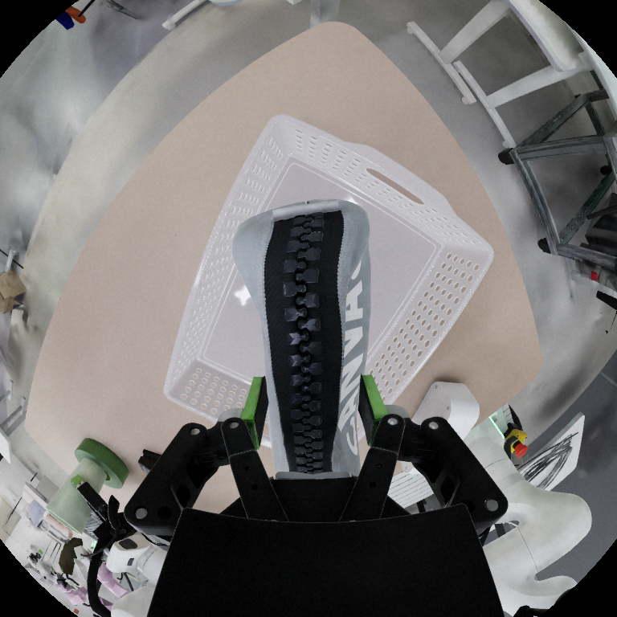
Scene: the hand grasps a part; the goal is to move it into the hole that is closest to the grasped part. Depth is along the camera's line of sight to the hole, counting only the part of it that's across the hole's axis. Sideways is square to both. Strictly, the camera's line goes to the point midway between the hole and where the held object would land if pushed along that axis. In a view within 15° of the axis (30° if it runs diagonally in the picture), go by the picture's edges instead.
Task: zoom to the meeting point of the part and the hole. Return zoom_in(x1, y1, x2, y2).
zoom_in(60, 430, 160, 530)
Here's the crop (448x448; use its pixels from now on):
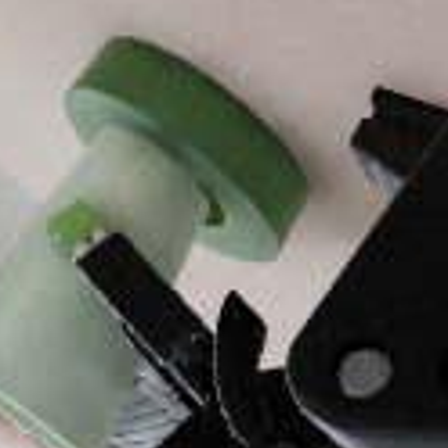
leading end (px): (156, 169)
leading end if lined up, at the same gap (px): (166, 184)
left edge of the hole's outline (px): (112, 137)
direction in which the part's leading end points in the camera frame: [0.00, -0.36, 0.93]

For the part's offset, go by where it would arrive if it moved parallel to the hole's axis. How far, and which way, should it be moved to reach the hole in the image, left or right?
8.0 mm right

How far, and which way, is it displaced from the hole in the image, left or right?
8.0 mm left
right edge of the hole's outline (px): (224, 224)
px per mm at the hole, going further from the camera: 0.6

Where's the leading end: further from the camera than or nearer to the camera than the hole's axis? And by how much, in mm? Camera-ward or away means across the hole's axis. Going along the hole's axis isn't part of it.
Hard to tell from this view: probably between 26.0 mm nearer and 0.0 mm. A closer look or another angle would help.
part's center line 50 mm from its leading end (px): (111, 241)
